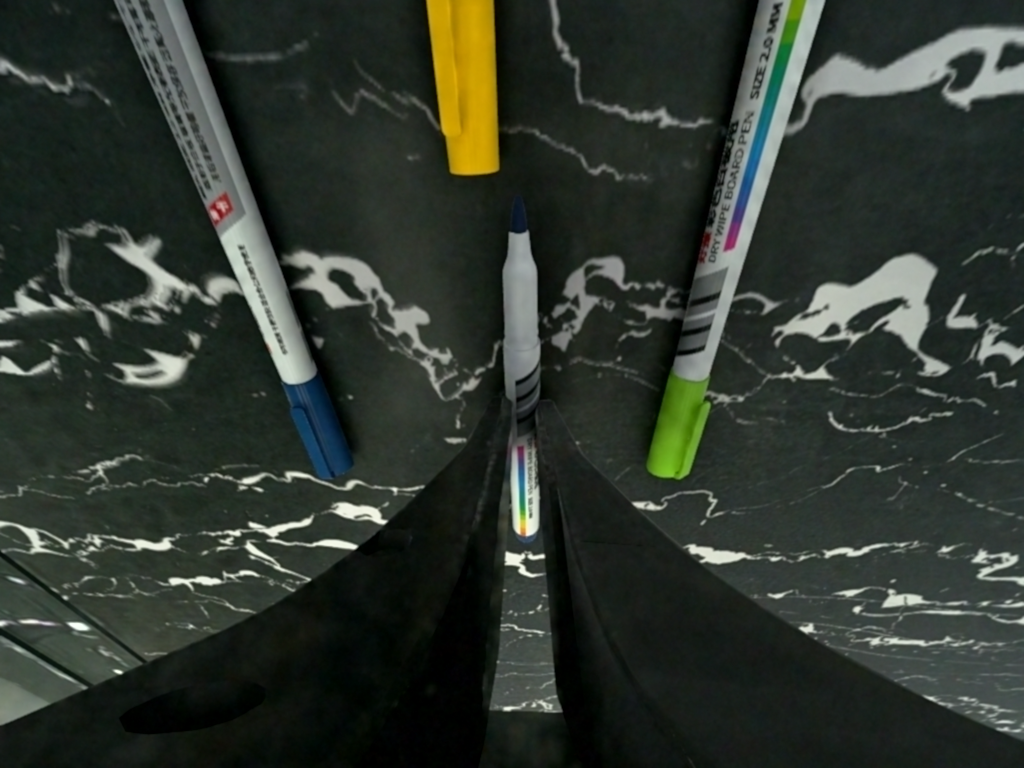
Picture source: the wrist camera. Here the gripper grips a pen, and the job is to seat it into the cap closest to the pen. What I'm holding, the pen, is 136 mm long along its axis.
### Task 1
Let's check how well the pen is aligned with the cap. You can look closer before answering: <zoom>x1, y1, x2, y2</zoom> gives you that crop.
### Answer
<zoom>440, 140, 690, 390</zoom>
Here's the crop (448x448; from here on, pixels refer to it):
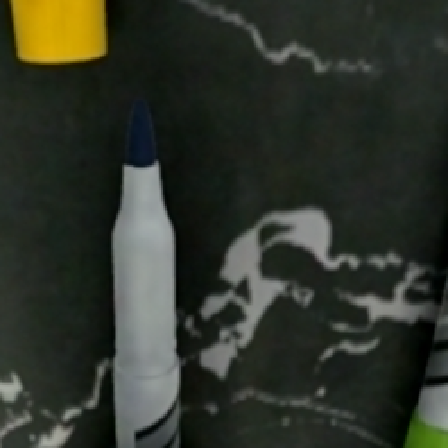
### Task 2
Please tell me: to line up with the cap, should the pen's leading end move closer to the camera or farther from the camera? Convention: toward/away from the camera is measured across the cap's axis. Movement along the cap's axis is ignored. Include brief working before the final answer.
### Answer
Leading end at (139, 98), cap at (62, 55)
Gap along the axis ≈ 3.6 mm
Pushed straight in, it lands at (138, 64)
Its miss has a component of 12.4 px closer to the camera
Scale that way ≈ 1.3 px/mm
Offset = 12.4 / 1.3 = 9.5 mm
=> Farther
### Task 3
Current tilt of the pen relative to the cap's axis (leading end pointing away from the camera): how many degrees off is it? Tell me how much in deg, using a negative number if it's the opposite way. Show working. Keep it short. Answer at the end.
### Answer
Leading end at (139, 98)
50 mm back along its center line: (147, 427)
If it were straight, that would be at (148, 442)
The difference has a component of 14.7 px farther from the camera
At about 3.65 px/mm, that's 14.7 / 3.65 = 4.0 mm
Its tail end leans asin(4.0 / 50) = 5° that way, so its leading end points closer to the camera
=> -5
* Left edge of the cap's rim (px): (24, 56)
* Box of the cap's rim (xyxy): [24, 49, 99, 61]
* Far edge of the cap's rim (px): (63, 49)
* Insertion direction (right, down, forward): [-0.03, -0.81, -0.58]
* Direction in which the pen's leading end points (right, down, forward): [-0.04, -0.76, -0.65]
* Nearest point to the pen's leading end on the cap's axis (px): (64, 87)
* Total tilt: 5°
